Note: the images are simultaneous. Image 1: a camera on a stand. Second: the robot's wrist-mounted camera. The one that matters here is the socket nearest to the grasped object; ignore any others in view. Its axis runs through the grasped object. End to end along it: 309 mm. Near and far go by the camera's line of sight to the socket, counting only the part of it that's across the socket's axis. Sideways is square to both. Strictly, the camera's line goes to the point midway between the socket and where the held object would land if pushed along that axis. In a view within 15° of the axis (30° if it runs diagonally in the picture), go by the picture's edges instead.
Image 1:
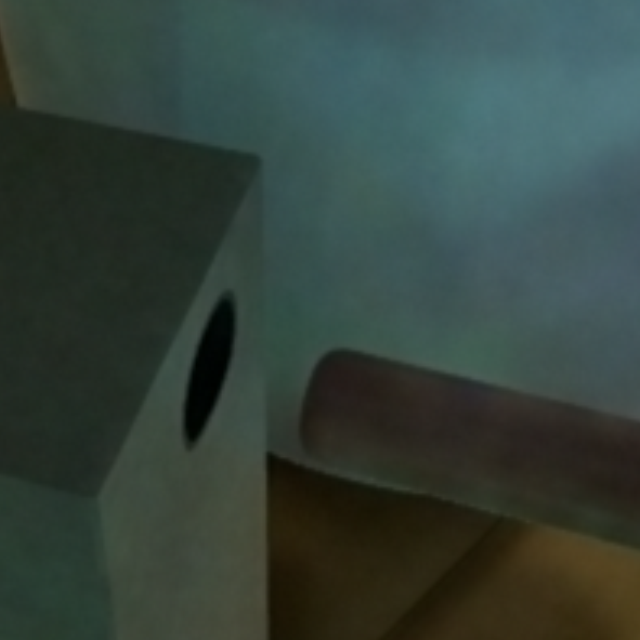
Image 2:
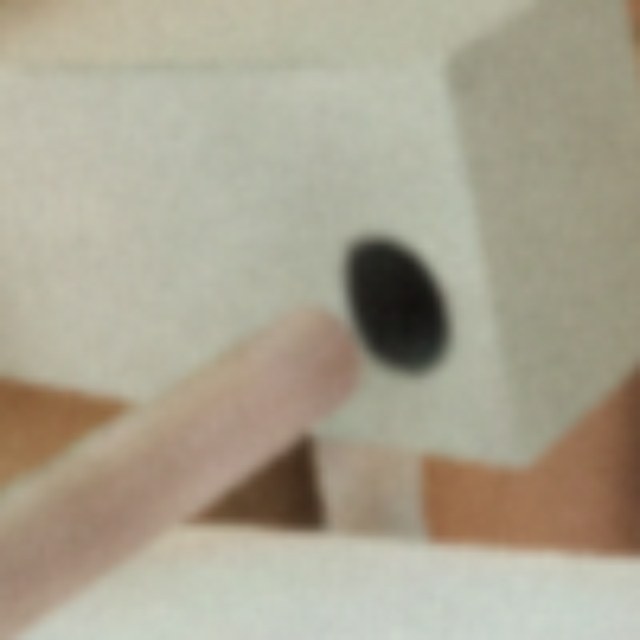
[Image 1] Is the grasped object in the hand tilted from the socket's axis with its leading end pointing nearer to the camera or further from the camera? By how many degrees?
6 deg nearer
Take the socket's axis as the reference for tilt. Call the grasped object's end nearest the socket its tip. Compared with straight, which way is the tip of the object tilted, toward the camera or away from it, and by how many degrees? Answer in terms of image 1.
Toward the camera, 6°
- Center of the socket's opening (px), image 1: (210, 370)
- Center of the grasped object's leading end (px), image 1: (304, 399)
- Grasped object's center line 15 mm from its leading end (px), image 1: (457, 436)
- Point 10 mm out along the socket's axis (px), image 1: (307, 393)
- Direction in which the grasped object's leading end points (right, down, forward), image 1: [-0.96, -0.21, 0.16]
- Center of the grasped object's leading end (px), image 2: (334, 342)
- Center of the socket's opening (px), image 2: (394, 305)
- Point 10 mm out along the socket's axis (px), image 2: (336, 347)
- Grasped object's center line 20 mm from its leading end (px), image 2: (198, 440)
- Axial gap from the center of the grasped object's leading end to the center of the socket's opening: 10 mm
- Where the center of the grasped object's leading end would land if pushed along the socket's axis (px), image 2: (390, 301)
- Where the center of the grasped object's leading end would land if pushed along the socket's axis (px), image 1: (208, 376)
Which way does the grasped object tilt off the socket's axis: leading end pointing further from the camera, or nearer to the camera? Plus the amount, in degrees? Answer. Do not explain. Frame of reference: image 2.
6 deg nearer
